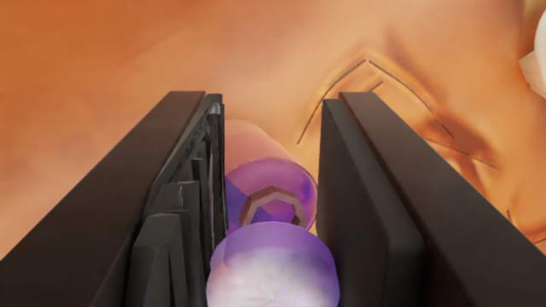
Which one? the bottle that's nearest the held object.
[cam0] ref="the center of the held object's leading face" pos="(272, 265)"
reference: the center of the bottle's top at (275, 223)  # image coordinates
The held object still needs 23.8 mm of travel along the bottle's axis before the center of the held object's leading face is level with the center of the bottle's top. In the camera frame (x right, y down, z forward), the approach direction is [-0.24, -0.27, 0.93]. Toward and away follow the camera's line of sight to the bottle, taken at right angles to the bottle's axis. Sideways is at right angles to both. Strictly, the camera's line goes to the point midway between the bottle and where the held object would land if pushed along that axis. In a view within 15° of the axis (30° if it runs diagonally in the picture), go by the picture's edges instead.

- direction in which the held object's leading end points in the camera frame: [-0.01, -0.39, 0.92]

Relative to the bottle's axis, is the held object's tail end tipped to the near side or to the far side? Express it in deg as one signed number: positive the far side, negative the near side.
1
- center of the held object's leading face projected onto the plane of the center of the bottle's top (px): (243, 203)

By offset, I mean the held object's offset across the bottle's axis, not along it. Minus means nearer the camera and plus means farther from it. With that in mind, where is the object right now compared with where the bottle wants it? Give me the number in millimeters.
-7.3 mm

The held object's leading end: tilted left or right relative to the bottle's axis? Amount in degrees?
right, 15°

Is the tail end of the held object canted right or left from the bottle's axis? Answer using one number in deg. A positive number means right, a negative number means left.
-15
